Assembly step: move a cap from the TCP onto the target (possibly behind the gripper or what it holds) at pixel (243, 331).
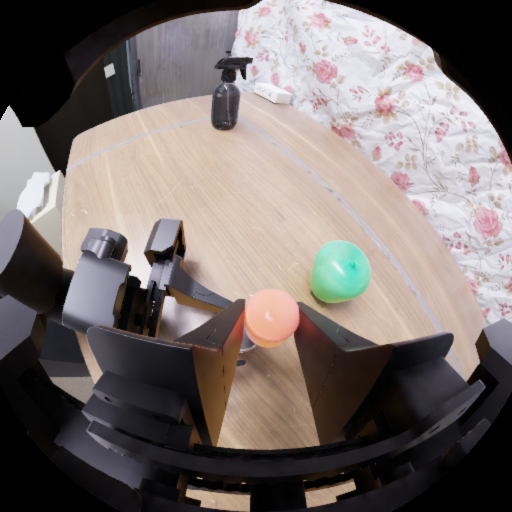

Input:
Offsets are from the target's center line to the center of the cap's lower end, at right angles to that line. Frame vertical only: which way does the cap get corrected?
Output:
Toward the bottom
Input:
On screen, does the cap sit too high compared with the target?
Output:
Yes
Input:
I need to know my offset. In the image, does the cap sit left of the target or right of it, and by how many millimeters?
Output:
Right of it, 14 mm
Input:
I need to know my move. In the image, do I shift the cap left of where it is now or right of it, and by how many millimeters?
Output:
Left of it, 14 mm
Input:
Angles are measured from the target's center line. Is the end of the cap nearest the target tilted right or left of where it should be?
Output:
right
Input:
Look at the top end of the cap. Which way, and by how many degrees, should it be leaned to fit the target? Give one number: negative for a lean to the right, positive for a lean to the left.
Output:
-7.6°
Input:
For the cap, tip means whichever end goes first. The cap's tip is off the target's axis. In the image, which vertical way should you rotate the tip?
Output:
Up
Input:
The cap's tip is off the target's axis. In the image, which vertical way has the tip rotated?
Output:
Down
